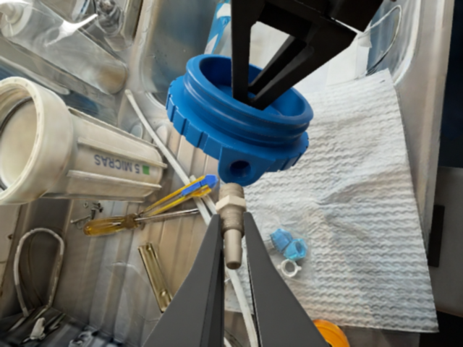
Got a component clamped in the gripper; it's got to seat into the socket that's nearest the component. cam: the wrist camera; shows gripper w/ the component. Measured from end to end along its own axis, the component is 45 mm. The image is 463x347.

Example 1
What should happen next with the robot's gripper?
Tilt the component's back end 4.4 deg further from the camera, pivoting on its leading end. Move the component 6.0 mm to the right and 5.6 mm further from the camera. Then slide it straight in.

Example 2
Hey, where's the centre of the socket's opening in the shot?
[240, 171]

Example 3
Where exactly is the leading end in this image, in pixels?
[231, 191]

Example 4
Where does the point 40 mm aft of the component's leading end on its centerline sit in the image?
[233, 256]

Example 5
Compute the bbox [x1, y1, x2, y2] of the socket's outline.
[226, 160, 254, 181]

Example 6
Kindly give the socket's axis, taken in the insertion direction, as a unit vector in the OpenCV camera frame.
[-0.03, -0.66, 0.75]

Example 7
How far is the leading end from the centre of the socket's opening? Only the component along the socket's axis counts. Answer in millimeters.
22.5 mm

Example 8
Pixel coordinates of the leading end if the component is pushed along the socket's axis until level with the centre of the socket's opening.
[230, 165]

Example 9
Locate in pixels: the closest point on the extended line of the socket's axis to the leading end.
[243, 198]
